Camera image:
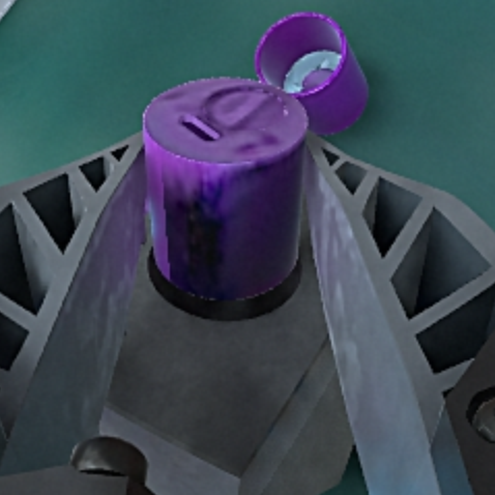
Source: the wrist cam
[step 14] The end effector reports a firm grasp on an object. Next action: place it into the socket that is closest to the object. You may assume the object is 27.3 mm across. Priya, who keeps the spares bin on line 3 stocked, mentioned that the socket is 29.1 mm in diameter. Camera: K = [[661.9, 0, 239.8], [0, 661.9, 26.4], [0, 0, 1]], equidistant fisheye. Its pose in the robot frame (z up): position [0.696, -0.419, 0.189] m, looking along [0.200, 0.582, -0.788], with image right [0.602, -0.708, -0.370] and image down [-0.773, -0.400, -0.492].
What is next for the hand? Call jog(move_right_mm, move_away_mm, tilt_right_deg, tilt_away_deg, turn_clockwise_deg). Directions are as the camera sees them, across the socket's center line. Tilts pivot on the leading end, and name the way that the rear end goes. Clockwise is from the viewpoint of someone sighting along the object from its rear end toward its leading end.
jog(0.0, -2.4, 3, 0, 0)
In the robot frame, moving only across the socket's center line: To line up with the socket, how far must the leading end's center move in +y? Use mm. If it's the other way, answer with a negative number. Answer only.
-1.6
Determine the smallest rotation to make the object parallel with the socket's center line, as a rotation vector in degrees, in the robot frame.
[2, 2, -2]
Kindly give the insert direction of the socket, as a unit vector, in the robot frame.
[-0.66, -0.09, -0.75]
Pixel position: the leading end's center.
(226, 249)
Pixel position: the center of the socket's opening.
(224, 263)
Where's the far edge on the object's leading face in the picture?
(229, 204)
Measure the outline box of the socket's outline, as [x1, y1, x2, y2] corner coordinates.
[147, 214, 301, 321]
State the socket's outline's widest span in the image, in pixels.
154
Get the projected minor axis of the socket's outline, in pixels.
105
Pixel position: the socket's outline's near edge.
(221, 321)
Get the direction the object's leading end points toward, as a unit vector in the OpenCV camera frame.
[-0.01, 0.91, 0.40]
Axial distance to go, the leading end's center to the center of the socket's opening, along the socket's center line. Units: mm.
1.6 mm
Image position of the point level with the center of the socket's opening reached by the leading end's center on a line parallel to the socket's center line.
(225, 255)
